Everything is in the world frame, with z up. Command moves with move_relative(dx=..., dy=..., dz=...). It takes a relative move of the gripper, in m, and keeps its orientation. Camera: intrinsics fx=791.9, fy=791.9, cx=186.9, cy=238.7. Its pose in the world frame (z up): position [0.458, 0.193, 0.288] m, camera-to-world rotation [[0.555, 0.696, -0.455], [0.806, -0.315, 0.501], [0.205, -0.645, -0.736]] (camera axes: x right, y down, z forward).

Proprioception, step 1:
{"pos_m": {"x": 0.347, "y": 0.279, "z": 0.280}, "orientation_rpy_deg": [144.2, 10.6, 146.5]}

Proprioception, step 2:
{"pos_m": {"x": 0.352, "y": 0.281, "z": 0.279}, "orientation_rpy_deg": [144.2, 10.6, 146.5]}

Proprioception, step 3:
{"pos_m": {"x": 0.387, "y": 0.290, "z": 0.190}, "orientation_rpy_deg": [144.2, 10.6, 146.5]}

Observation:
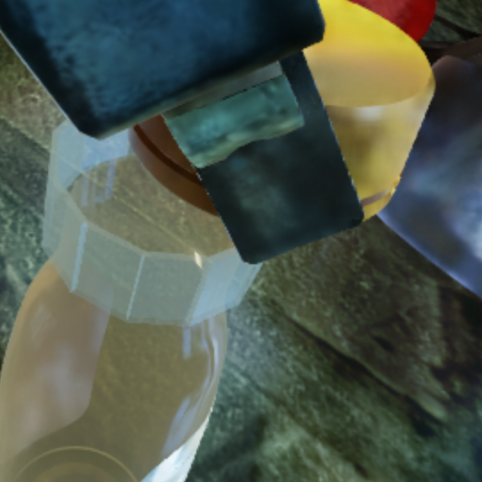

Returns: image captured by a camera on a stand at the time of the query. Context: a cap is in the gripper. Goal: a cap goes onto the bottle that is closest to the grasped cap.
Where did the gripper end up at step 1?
{"x": 0.347, "y": 0.279, "z": 0.280}
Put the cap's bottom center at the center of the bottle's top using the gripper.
move_relative(dx=-0.008, dy=-0.014, dz=-0.008)
